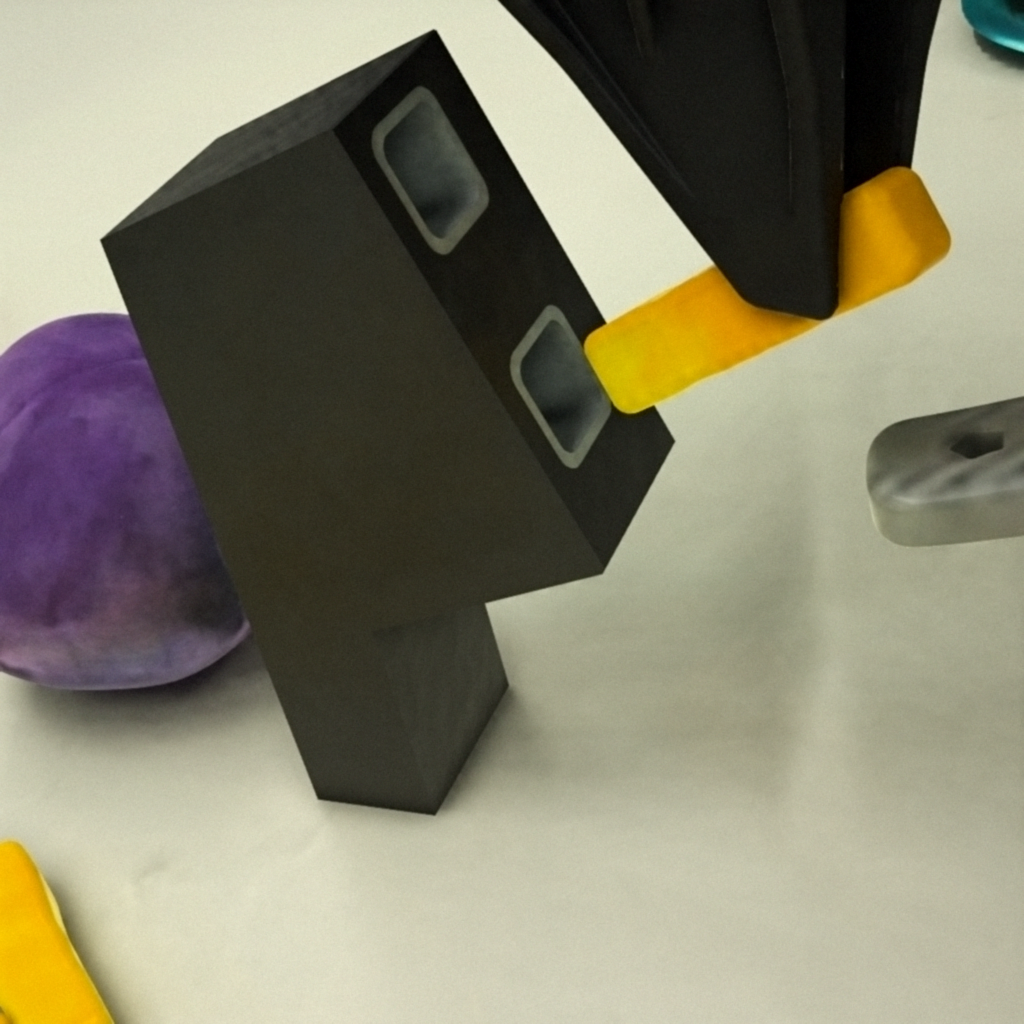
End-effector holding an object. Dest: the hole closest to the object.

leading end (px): (615, 369)
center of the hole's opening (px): (562, 386)
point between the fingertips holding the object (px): (814, 297)
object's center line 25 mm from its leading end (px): (745, 302)
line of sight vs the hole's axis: 57°
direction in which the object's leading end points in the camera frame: [-0.62, 0.28, 0.73]
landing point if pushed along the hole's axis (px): (560, 387)
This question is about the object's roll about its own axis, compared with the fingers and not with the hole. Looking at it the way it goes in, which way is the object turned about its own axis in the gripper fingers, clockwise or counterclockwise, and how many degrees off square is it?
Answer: 5° counterclockwise
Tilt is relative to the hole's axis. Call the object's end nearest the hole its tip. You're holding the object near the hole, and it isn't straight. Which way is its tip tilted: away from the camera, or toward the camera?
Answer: away
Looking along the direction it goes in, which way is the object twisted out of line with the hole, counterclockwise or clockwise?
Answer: It's twisted 15° clockwise out of line.
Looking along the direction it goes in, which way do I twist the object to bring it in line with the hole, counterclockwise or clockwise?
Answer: Twist it 15° counterclockwise.
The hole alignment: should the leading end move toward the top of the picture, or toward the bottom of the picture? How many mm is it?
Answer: 0 mm
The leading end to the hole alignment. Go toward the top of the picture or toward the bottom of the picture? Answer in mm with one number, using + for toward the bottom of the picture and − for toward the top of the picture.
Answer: 0
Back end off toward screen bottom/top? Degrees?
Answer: Toward screen top, 7°
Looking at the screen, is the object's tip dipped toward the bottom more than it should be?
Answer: Yes
